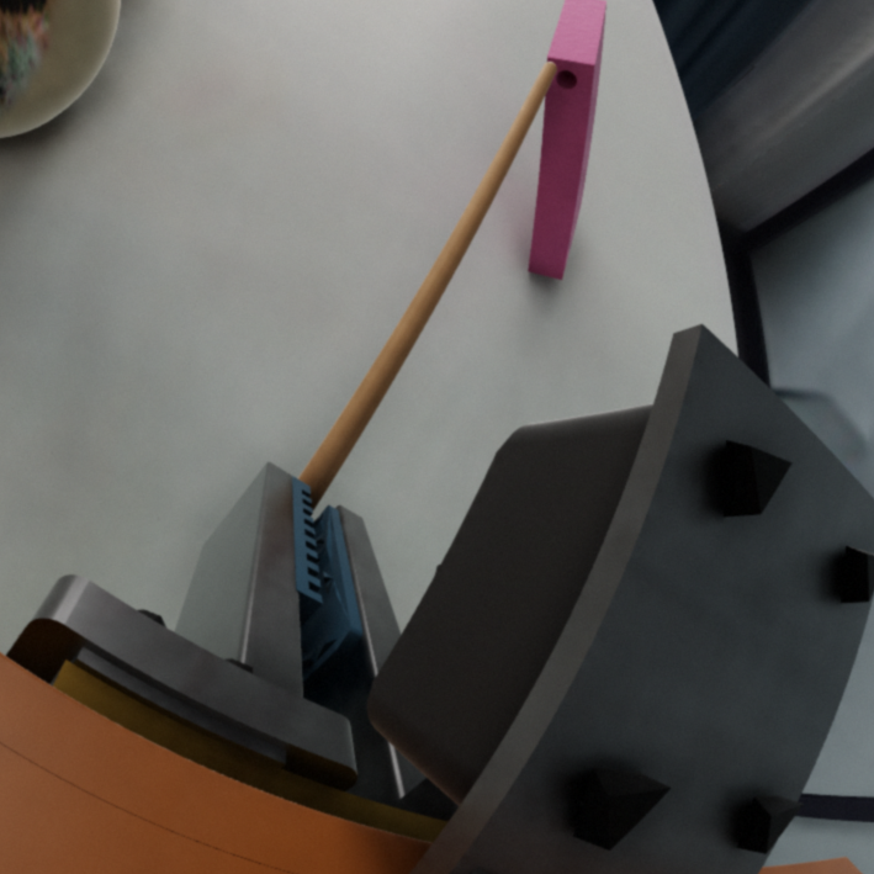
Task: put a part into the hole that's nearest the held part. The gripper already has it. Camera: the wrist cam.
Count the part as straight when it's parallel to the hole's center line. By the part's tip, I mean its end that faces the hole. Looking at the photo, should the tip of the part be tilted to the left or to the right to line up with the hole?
To the left.

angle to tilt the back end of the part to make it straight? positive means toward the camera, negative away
+16°

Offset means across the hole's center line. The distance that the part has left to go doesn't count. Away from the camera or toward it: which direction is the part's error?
Toward the camera.

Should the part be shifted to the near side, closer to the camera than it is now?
No

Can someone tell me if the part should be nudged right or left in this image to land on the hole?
It should be nudged right.
